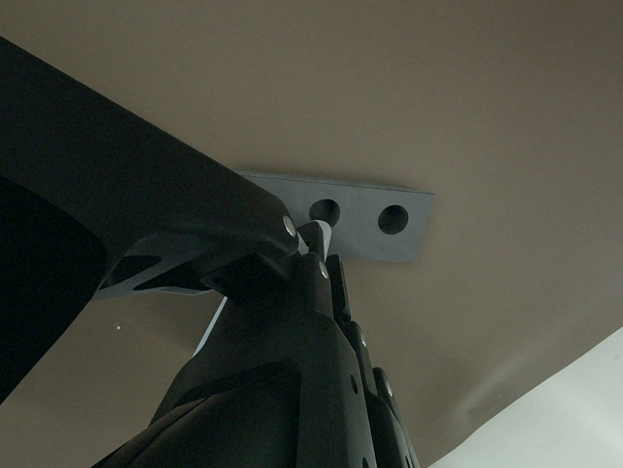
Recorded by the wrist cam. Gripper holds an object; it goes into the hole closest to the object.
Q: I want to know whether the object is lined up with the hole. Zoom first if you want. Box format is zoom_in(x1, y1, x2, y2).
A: zoom_in(260, 180, 360, 280)
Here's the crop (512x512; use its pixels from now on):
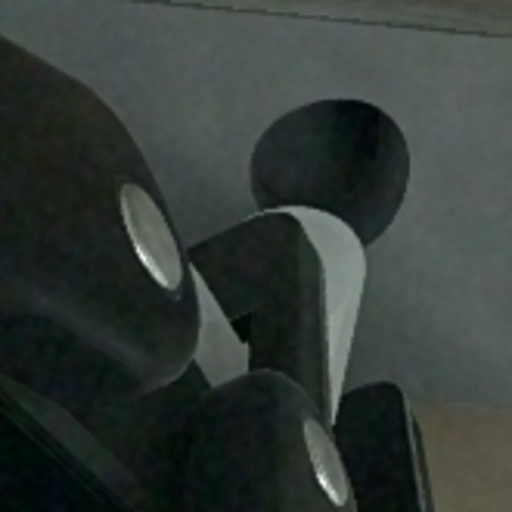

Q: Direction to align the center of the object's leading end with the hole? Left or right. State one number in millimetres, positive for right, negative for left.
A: +7.1

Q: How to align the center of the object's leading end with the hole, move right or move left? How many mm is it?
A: 7.1 mm right

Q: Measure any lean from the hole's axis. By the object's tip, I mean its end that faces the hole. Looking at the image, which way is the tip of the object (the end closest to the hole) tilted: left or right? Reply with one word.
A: right

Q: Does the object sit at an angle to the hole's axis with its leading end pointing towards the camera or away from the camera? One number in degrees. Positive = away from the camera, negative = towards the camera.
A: -5

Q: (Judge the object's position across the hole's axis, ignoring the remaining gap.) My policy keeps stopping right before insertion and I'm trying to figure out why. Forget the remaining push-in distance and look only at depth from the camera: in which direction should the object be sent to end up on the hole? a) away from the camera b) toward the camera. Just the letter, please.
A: b
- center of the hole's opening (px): (331, 177)
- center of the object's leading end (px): (294, 269)
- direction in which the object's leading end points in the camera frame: [0.16, -0.48, 0.86]
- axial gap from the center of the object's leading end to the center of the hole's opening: 3.4 mm
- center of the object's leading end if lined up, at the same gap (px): (335, 185)
